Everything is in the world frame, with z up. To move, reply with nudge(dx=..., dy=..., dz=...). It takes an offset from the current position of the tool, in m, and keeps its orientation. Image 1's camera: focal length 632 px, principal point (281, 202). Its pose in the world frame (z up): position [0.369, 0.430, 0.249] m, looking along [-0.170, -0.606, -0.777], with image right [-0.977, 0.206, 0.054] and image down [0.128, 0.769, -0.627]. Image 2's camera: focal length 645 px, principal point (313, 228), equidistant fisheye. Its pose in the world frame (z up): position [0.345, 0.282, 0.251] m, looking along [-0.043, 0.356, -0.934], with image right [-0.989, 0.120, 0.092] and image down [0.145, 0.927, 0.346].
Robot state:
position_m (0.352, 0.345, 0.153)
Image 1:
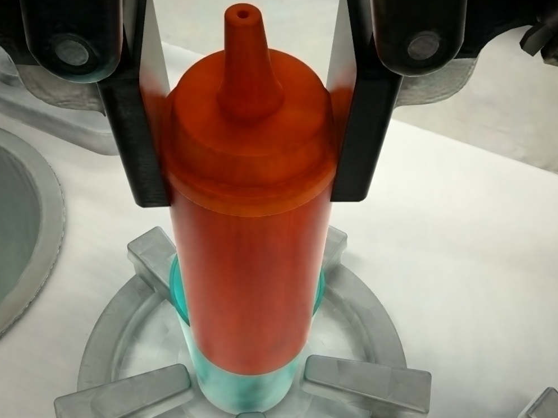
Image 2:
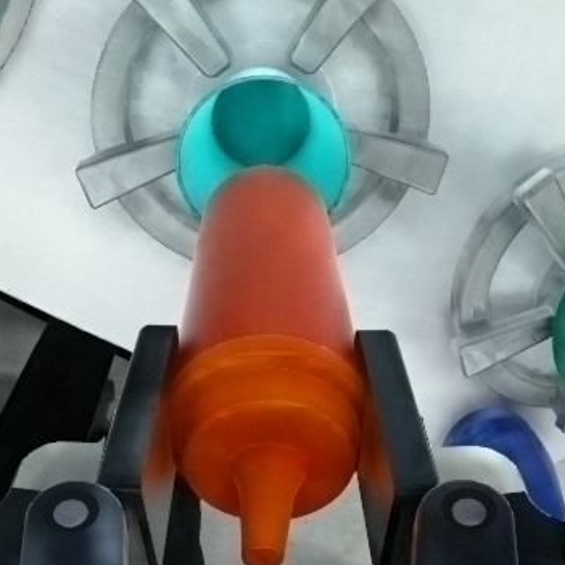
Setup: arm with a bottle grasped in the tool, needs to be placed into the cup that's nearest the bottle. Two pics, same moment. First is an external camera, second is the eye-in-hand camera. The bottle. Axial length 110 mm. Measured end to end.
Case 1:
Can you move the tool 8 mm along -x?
nudge(dx=-0.008, dy=0.000, dz=0.000)
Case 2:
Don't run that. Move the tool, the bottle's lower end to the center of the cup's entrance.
nudge(dx=-0.002, dy=-0.017, dz=-0.002)
